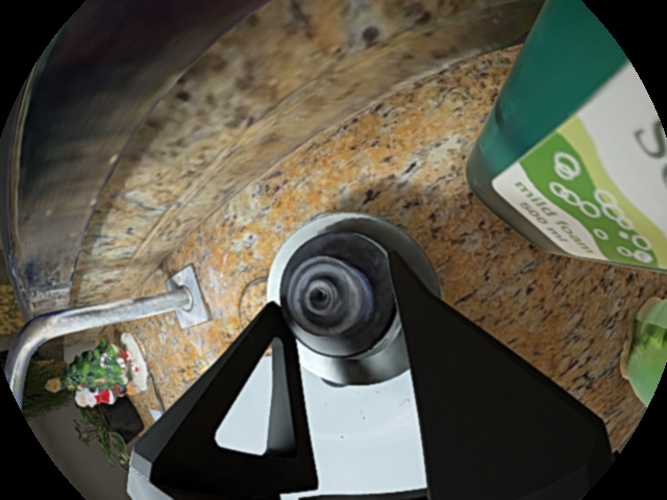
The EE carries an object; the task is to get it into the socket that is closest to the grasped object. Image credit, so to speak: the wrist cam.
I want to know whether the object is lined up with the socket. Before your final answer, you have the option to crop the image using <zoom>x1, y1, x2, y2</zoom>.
<zoom>200, 100, 490, 390</zoom>
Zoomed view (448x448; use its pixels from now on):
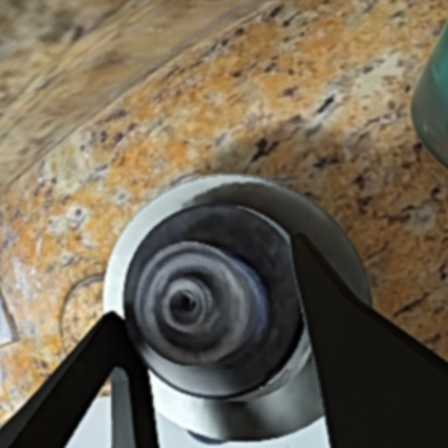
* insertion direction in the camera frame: [0.32, -0.04, 0.95]
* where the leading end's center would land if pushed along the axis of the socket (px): (223, 295)
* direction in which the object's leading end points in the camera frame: [0.38, 0.13, 0.92]
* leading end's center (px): (215, 301)

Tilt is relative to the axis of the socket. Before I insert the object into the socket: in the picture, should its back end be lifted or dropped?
Dropped

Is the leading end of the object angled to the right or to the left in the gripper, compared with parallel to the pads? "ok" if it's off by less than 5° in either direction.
ok
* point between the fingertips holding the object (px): (206, 293)
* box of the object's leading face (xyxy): [132, 205, 313, 396]
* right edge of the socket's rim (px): (316, 326)
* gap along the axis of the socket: 8 mm
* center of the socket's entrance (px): (224, 320)

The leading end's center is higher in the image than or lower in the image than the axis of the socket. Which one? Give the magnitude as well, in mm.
7 mm higher
